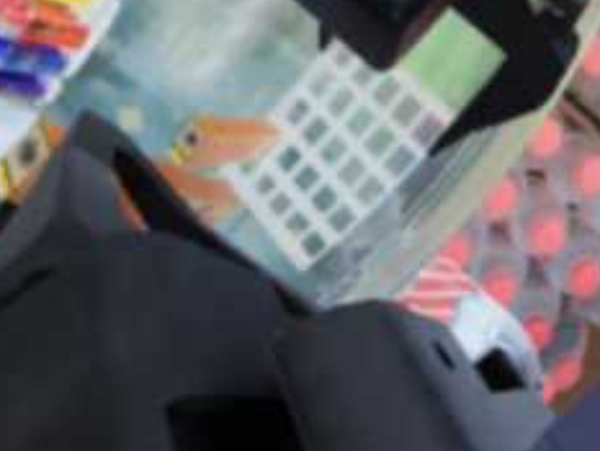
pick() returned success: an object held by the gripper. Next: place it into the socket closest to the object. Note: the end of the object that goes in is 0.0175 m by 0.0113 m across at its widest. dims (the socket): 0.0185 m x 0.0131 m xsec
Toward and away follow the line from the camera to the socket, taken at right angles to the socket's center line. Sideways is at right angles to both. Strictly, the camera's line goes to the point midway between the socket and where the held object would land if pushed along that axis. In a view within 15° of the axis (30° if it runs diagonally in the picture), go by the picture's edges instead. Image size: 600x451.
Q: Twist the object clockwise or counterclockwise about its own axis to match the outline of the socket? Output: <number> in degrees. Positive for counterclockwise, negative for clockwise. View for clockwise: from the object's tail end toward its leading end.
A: 1
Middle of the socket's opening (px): [299, 180]
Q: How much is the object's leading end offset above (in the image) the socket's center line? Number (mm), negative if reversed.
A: -2.7
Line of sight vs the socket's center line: 22 degrees
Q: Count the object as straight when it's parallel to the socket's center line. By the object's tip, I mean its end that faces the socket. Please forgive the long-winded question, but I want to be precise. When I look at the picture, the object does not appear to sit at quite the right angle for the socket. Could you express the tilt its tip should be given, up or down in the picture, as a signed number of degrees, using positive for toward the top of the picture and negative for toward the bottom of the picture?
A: +13°
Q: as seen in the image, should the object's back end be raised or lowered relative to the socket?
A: it should be lowered.
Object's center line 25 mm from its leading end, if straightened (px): [169, 218]
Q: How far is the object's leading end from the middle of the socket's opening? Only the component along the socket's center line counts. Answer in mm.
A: Can't tell exactly at this size: probably 66 to 91 mm. A closer look would help.
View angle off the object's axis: 31 degrees
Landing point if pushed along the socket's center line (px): [303, 185]
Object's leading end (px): [214, 208]
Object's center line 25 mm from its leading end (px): [171, 199]
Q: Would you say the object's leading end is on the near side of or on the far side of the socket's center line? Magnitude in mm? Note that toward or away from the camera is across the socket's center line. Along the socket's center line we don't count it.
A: 1.4 mm to the near side
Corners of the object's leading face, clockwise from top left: [188, 211], [225, 180], [241, 205], [202, 237]
